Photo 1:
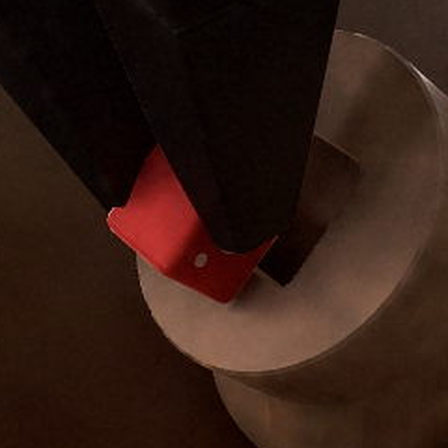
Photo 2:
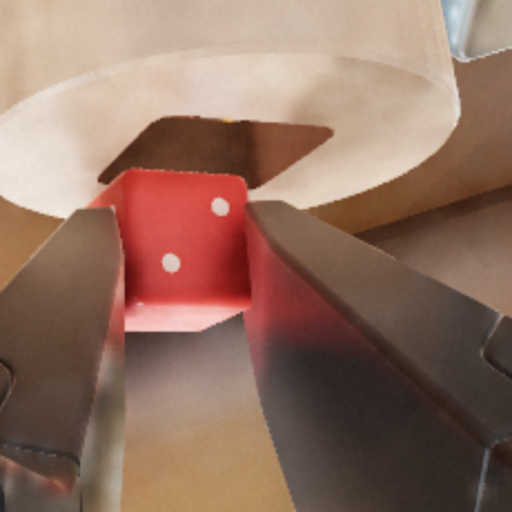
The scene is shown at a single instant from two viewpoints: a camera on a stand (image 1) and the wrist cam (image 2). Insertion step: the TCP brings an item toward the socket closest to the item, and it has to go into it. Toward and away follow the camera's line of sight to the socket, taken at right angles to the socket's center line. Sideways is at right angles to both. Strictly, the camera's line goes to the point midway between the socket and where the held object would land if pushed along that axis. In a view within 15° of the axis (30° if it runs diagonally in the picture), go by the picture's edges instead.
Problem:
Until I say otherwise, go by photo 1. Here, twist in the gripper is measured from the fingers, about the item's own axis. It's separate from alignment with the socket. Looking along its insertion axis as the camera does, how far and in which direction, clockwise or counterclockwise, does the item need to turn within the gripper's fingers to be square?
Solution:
It needs to turn 19.8° counterclockwise in the fingers.
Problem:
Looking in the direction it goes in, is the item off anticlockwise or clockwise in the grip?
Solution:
clockwise
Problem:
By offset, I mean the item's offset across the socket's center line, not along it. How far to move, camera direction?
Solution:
3 mm toward the camera.
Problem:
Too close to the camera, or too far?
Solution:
Too far.
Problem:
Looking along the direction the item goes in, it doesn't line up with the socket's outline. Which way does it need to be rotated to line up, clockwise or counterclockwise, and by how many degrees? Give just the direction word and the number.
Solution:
counterclockwise 1.6
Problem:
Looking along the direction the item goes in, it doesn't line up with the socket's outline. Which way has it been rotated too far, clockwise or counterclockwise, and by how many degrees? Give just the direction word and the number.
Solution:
clockwise 1.6
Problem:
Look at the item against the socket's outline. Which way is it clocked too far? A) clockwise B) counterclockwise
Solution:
A
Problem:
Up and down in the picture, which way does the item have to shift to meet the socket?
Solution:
Up
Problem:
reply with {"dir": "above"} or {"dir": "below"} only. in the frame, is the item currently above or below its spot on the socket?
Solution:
{"dir": "below"}
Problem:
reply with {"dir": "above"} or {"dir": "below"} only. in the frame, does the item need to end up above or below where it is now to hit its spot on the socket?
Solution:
{"dir": "above"}
